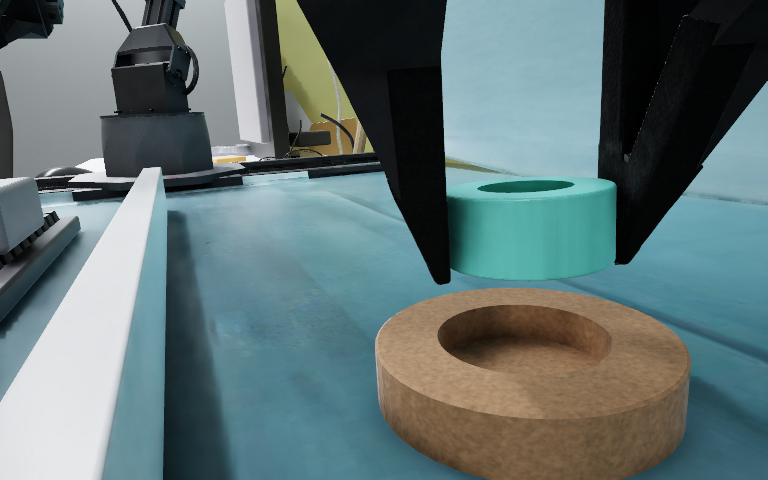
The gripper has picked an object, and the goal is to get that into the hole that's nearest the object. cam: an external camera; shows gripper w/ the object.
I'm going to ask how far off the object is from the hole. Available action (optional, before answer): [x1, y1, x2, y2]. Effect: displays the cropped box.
[330, 60, 720, 450]
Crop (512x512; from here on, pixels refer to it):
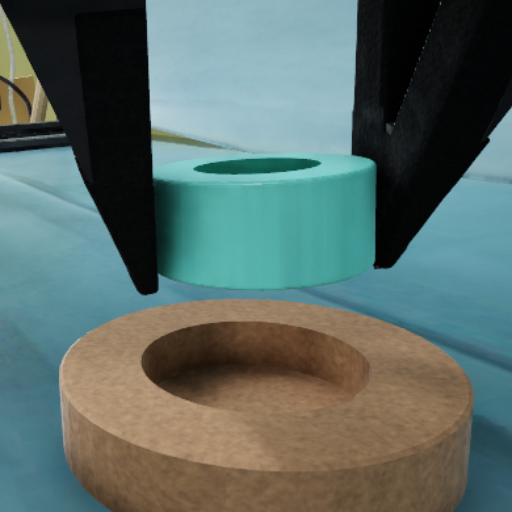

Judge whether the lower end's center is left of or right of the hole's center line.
Right

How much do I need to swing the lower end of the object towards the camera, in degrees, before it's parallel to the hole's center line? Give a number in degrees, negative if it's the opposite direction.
-1

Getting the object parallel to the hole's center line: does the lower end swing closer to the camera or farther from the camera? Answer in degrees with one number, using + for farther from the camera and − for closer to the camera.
1

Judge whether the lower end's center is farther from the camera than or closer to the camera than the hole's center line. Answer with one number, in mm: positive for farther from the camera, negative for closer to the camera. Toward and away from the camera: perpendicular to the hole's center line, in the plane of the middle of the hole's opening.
-2.0

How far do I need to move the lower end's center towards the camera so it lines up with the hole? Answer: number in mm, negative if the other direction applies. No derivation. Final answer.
-2.0

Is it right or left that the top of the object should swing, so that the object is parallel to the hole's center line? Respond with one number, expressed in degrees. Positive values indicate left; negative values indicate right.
-1

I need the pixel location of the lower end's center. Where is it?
(257, 260)

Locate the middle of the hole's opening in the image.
(251, 360)

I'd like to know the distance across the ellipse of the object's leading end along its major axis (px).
224 px

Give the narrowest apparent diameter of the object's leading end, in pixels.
56 px

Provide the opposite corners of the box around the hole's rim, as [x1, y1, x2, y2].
[140, 321, 371, 413]

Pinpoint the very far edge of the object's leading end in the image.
(257, 236)

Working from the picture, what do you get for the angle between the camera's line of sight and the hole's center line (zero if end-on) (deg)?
66°

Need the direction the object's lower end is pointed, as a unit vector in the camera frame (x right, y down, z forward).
[0.08, 0.97, 0.21]

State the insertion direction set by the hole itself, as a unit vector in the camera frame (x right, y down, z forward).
[0.06, 0.97, 0.23]

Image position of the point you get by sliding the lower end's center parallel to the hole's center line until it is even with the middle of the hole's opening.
(257, 364)
